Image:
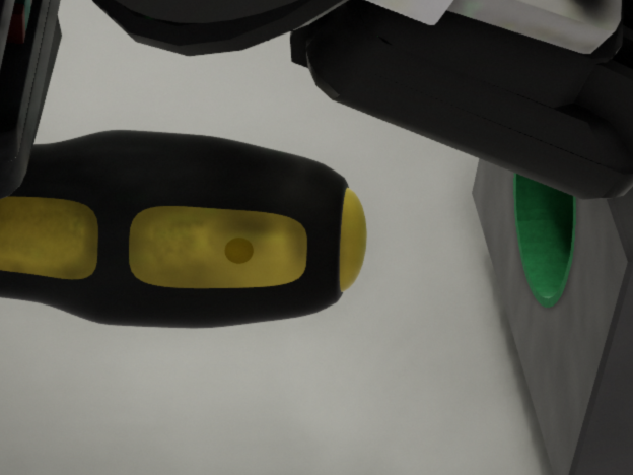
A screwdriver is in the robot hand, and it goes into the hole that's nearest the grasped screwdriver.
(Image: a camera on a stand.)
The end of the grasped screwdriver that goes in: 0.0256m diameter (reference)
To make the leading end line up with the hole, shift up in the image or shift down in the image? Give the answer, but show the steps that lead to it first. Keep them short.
Leading end at (366, 241), hole at (543, 198)
Gap along the axis ≈ 26.4 mm
Pushed straight in, it lands at (559, 234)
Its miss has a component of 36.7 px down in the image
Scale that way ≈ 7.43 px/mm
Offset = 36.7 / 7.43 = 4.9 mm
Final answer: up

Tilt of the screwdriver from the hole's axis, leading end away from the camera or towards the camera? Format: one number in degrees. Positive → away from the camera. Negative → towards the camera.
-16

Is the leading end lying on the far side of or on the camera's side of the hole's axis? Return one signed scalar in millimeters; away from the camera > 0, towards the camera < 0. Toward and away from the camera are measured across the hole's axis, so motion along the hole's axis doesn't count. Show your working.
Leading end at (366, 241), hole at (543, 198)
Gap along the axis ≈ 26.4 mm
Pushed straight in, it lands at (559, 234)
Its miss has a component of 15.1 px towards the camera
Scale that way ≈ 2.1 px/mm
Offset = 15.1 / 2.1 = 7.2 mm
Final answer: -7.2
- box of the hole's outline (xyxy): [516, 98, 573, 298]
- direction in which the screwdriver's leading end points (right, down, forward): [1.00, 0.05, -0.08]
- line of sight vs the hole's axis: 74°
